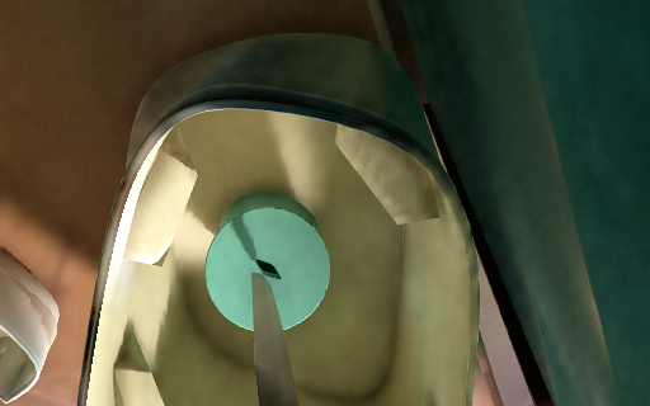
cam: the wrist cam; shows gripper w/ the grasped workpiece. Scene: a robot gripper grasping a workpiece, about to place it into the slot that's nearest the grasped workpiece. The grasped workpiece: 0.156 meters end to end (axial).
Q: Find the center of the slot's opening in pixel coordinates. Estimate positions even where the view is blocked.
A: (268, 269)
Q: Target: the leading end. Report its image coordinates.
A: (260, 276)
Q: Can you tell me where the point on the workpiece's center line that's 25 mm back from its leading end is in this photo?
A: (263, 295)
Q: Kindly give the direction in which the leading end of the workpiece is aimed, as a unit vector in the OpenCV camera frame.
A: [-0.13, -0.13, 0.98]
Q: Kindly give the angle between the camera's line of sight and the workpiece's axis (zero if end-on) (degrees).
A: 14
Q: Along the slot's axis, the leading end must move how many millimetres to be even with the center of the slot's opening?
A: Can't tell exactly from nearly end-on: about 0 to 12 mm. A look from the side would settle it.
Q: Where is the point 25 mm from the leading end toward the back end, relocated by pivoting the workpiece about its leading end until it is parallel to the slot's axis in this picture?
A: (263, 284)
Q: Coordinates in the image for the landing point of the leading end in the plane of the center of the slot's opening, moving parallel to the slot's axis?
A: (260, 275)
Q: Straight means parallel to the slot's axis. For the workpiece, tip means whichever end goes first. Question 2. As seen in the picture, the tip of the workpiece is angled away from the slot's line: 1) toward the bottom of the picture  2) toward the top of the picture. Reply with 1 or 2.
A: 2
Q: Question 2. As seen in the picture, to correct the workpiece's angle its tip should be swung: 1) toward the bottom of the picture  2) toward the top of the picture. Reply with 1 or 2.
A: 1
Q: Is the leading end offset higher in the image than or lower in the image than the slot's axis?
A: lower
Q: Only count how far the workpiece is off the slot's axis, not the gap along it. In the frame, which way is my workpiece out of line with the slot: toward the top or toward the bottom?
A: bottom
